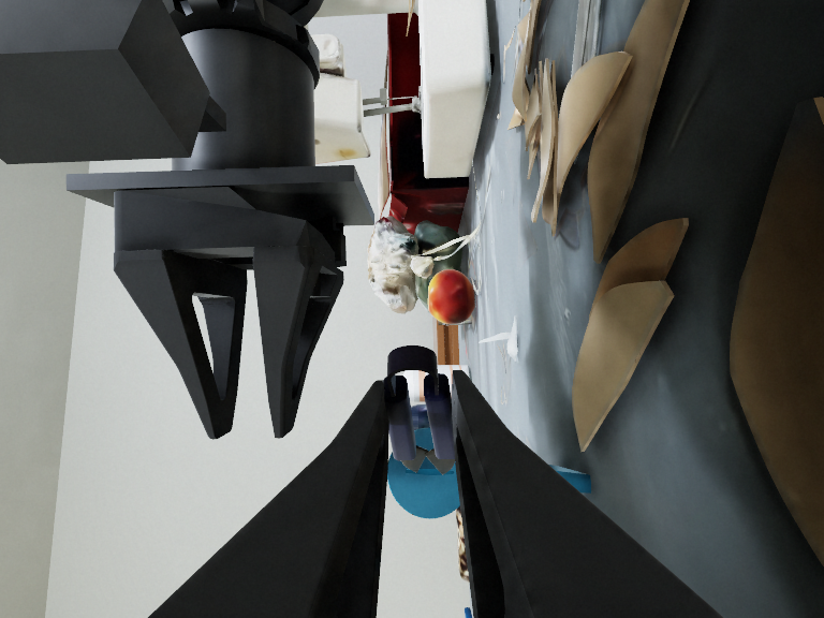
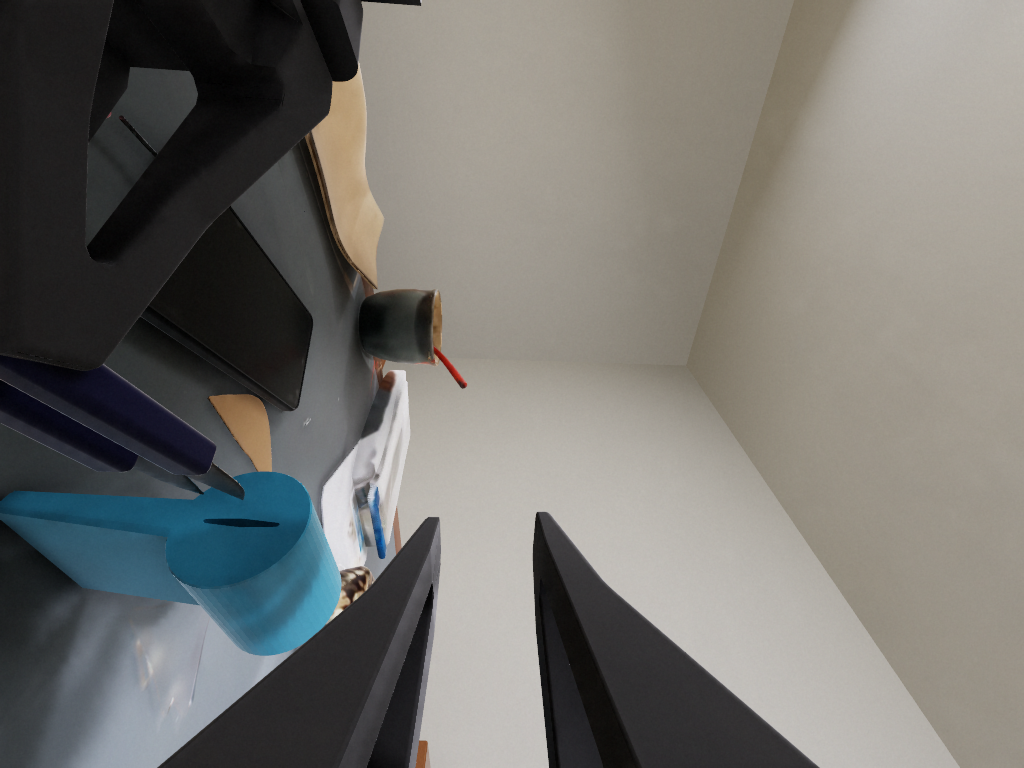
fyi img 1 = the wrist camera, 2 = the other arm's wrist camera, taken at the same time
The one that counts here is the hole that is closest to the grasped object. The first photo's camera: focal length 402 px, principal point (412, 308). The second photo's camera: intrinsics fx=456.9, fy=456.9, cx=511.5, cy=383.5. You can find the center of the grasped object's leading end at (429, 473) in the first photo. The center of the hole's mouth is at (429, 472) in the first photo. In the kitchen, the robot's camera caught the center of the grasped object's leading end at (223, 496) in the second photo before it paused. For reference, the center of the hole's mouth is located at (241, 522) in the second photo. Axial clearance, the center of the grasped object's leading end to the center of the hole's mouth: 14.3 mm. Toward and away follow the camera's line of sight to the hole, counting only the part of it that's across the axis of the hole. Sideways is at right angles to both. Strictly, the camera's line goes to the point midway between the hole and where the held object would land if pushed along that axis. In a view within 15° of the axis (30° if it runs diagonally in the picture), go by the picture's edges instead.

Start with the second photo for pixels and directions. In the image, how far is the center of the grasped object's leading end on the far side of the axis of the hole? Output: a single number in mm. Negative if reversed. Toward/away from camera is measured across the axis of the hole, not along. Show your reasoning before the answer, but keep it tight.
Leading end at (223, 496), hole at (241, 522)
Gap along the axis ≈ 14.3 mm
Pushed straight in, it lands at (240, 524)
Its miss has a component of 1.4 px towards the camera
Scale that way ≈ 2.5 px/mm
Offset = 1.4 / 2.5 = 0.6 mm
Final answer: -0.6
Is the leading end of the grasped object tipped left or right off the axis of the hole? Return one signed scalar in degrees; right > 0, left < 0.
12
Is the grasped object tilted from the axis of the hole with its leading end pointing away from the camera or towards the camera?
Away
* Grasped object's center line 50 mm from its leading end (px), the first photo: (423, 434)
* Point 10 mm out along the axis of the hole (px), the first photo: (429, 474)
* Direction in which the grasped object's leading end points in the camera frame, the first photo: [0.08, 0.60, 0.80]
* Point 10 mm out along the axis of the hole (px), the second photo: (229, 503)
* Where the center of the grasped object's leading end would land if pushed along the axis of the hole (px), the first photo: (429, 470)
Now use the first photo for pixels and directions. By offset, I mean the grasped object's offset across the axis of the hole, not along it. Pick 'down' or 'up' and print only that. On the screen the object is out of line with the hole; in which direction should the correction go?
down
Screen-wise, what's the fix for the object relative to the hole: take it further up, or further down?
Take it further down on the screen.
